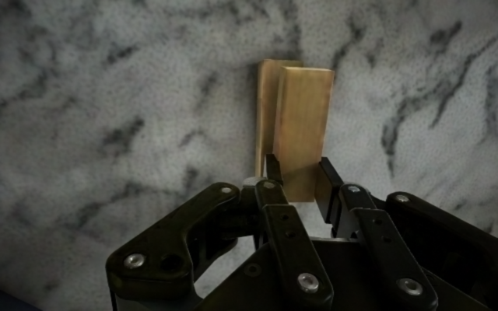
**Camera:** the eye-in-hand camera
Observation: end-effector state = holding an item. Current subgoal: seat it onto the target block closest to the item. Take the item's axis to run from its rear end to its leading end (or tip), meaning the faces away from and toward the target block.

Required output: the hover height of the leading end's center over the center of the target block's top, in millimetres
8
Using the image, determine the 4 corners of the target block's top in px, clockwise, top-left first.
[262, 58], [305, 60], [298, 183], [259, 185]
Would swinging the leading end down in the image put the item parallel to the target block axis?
Yes
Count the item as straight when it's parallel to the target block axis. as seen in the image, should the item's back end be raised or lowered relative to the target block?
it should be raised.
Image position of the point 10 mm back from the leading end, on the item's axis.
[299, 139]
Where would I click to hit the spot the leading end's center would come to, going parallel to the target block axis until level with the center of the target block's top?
[290, 132]
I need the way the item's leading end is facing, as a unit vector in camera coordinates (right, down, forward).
[-0.10, -0.37, 0.92]
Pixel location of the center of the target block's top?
[281, 124]
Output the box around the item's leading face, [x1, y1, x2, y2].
[269, 66, 324, 190]
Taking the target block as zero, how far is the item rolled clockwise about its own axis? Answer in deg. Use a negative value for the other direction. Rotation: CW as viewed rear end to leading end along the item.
1
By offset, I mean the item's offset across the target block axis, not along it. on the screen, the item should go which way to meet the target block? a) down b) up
b
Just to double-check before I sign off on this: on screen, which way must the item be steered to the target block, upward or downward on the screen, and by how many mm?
Upward, 2 mm
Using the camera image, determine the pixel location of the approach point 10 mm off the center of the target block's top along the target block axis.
[286, 126]
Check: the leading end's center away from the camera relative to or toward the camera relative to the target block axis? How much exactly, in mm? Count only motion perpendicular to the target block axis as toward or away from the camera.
7 mm away
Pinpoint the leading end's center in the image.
[294, 134]
